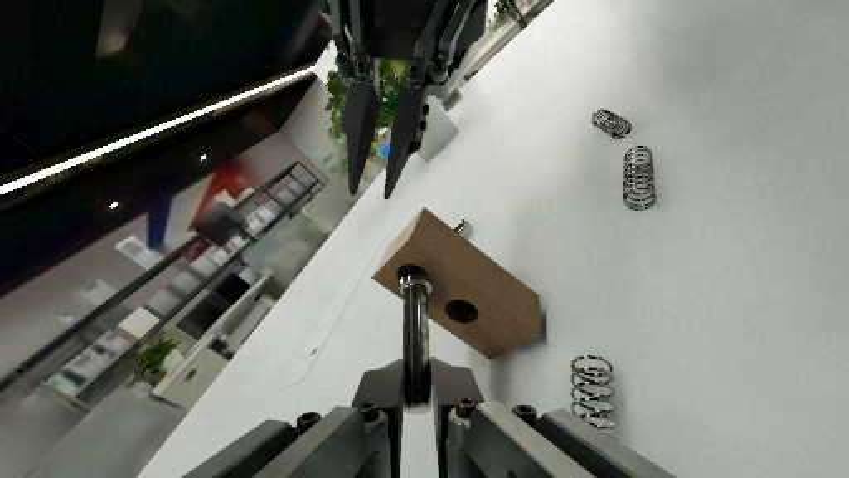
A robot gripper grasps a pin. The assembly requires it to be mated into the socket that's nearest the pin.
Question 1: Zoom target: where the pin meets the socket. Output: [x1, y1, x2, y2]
[310, 220, 480, 390]
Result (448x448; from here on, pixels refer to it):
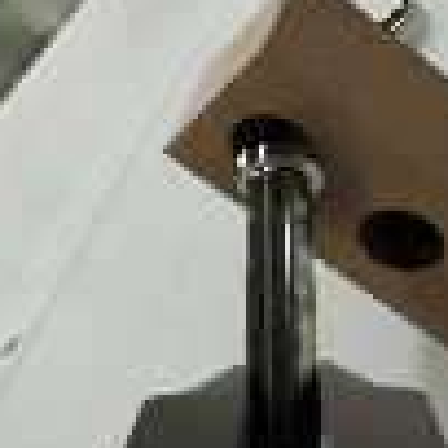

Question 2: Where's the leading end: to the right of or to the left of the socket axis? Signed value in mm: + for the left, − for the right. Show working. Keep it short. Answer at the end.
Leading end at (278, 166), socket at (273, 150)
Gap along the axis ≈ 4.3 mm
Pushed straight in, it lands at (284, 150)
Its miss has a component of 10.1 px to the right
Scale that way ≈ 5.15 px/mm
Offset = 10.1 / 5.15 = 2.0 mm
So: -2.0

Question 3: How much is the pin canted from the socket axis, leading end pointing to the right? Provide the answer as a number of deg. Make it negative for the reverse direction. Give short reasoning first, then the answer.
Leading end at (278, 166)
30 mm back along its center line: (281, 317)
If it were straight, that would be at (229, 293)
The difference has a component of 57.7 px to the right
At about 6.06 px/mm, that's 57.7 / 6.06 = 9.5 mm
Its back end leans asin(9.5 / 30) = 18° that way, so its leading end points to the left
So: -18

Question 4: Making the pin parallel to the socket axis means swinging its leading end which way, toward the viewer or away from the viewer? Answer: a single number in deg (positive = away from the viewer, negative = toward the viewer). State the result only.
7

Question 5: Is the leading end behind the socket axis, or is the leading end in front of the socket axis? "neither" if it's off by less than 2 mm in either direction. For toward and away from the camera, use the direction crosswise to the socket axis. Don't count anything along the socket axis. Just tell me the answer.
neither
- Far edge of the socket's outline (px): (262, 179)
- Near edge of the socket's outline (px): (285, 119)
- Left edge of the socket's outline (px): (230, 133)
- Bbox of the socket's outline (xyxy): [228, 115, 318, 184]
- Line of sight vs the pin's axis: 57 degrees
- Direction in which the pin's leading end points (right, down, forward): [-0.03, -0.75, 0.66]
